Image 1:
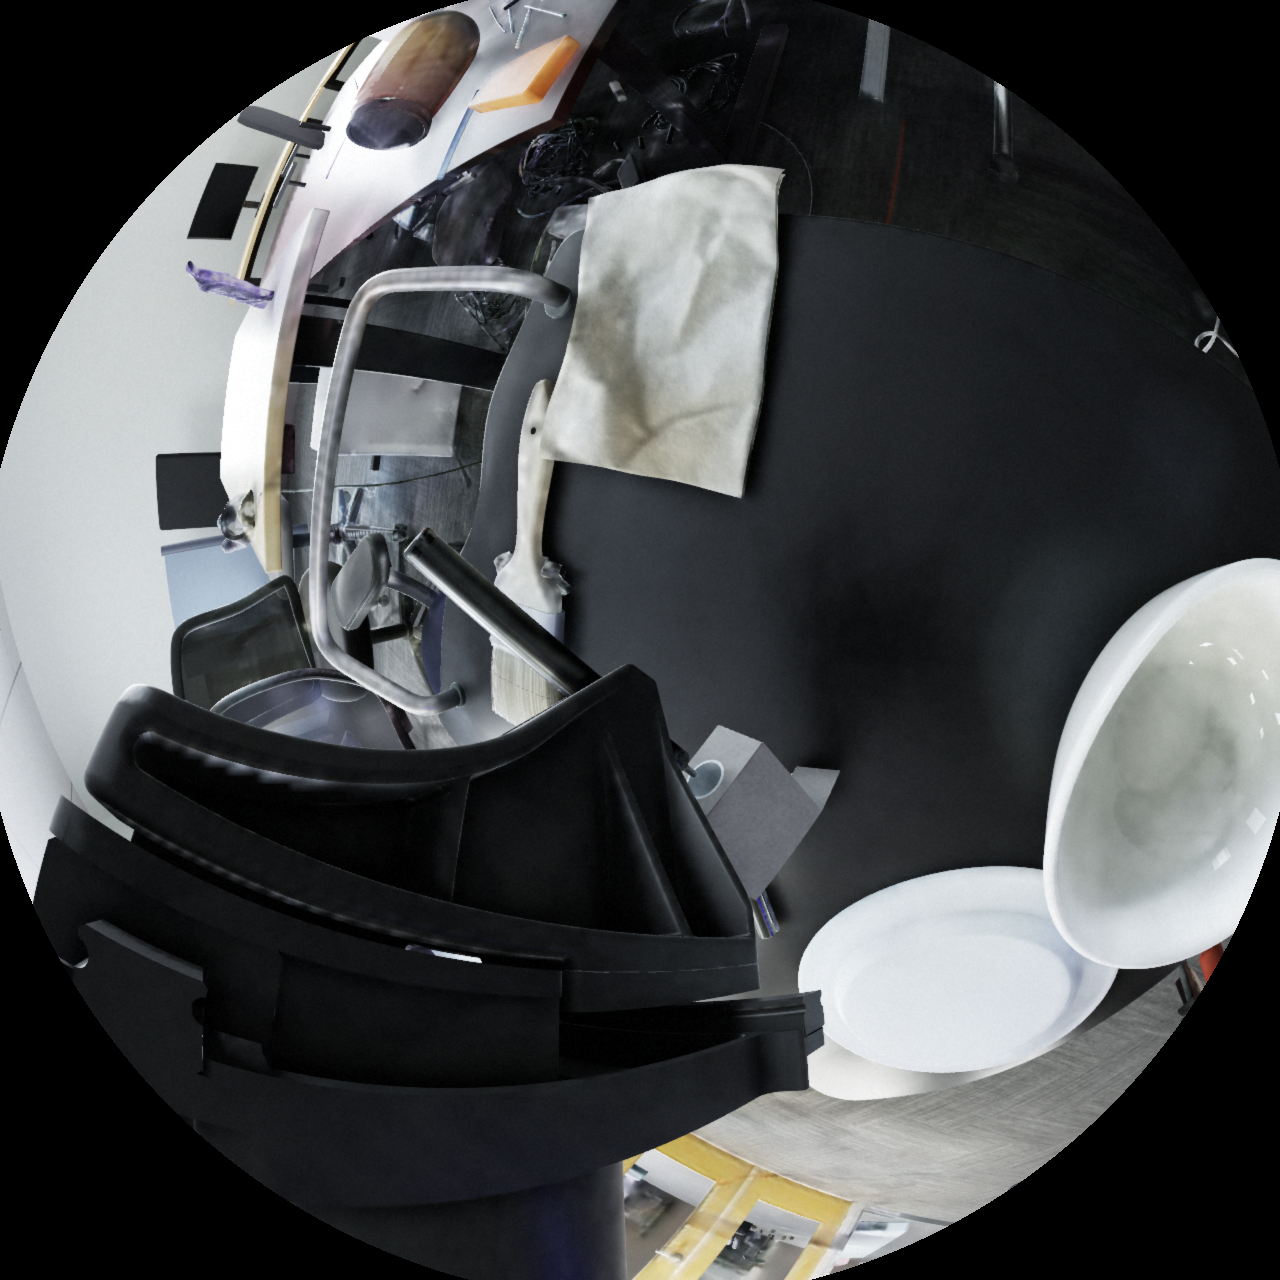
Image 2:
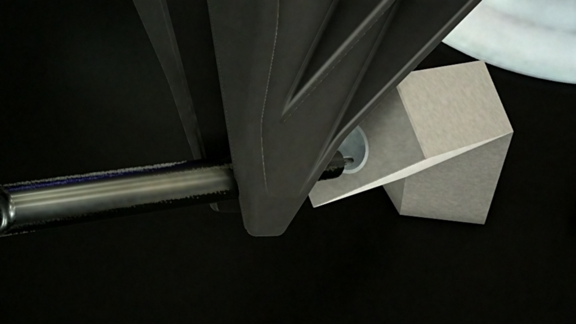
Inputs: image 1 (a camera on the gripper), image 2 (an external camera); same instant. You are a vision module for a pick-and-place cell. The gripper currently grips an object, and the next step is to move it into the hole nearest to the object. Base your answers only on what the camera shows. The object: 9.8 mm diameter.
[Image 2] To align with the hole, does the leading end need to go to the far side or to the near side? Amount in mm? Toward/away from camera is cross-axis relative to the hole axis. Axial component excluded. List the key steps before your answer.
Image 2: leading end at [352, 160], hole at [345, 146]
Image 1: leading end at [695, 775], hole at [704, 779]
Let g be the gap along the axis, d the offset away from image 2's camera, and s the offset downward in image 2
s ≈ 3.9 mm
In image 2 it looks -0.7 mm out along the axis: 0.61 g + 0.79 d - 0.01 s = -0.7
In image 1 it looks 1.0 mm across the axis (down is positive): -1.0 d - 0.01 s = 1.0
Solving: g = 0.3 mm, d = -1.0 mm
Answer: 1.0 mm to the far side
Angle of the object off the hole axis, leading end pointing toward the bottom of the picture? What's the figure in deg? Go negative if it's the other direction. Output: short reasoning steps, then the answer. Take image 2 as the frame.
Leading end at [352, 160]
50 mm back along its center line: [223, 178]
If it were straight, that would be at [217, 197]
The difference has a component of 17.4 px toward the top of the picture
At about 4.59 px/mm, that's 17.4 / 4.59 = 3.8 mm
Its back end leans asin(3.8 / 50) = 4° that way, so its leading end points toward the bottom of the picture
Answer: 4
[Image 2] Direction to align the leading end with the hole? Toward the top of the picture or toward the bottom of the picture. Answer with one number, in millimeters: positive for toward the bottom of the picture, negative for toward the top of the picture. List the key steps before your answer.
Leading end at [352, 160], hole at [345, 146]
Gap along the axis ≈ 0.3 mm
Pushed straight in, it lands at [352, 160]
Its miss has a component of 14.8 px toward the bottom of the picture
Scale that way ≈ 3.79 px/mm
Offset = 14.8 / 3.79 = 3.9 mm
Answer: -3.9
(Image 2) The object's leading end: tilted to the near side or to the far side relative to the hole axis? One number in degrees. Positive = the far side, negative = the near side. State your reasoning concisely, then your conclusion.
Leading end at [352, 160]
50 mm back along its center line: [223, 178]
If it were straight, that would be at [217, 197]
The difference has a component of 9.2 px to the near side
At about 3.16 px/mm, that's 9.2 / 3.16 = 2.9 mm
Its back end leans asin(2.9 / 50) = 3° that way, so its leading end points to the far side
Answer: 3
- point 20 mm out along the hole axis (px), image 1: [666, 743]
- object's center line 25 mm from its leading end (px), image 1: [646, 737]
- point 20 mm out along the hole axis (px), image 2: [297, 158]
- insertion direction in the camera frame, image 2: [0.64, -0.17, 0.75]
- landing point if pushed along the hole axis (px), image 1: [696, 775]
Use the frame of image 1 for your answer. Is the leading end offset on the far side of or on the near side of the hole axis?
far side
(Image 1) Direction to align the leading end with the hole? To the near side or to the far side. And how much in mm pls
3.9 mm to the near side
